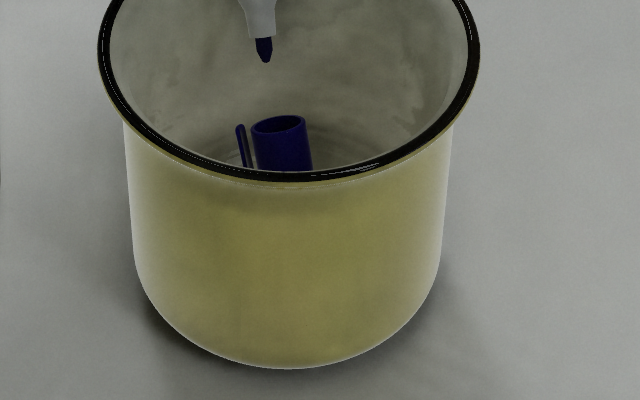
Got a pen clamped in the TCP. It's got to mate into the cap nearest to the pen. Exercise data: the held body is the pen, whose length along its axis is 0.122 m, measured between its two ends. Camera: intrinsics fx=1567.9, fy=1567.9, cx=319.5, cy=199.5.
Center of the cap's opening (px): (277, 124)
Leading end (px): (266, 63)
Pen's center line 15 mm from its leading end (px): (259, 8)
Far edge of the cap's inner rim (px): (276, 117)
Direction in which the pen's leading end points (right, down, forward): [0.12, 0.96, 0.25]
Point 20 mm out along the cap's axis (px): (265, 55)
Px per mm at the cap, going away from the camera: 1.1
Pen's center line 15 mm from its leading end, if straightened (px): (256, 9)
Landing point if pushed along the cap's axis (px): (278, 130)
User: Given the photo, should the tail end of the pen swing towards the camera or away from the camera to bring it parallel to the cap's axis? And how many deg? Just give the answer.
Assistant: Towards, 6°
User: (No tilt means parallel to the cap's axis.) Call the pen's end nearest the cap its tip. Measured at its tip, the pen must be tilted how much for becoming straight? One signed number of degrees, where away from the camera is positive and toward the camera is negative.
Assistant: +6°
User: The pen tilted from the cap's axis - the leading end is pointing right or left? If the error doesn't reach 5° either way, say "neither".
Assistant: neither
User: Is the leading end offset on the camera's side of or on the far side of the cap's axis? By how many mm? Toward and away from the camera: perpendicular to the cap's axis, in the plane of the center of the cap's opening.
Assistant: Camera's side, 5.2 mm
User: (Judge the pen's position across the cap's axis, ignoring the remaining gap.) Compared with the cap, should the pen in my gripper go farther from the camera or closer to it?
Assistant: It should go farther from the camera.
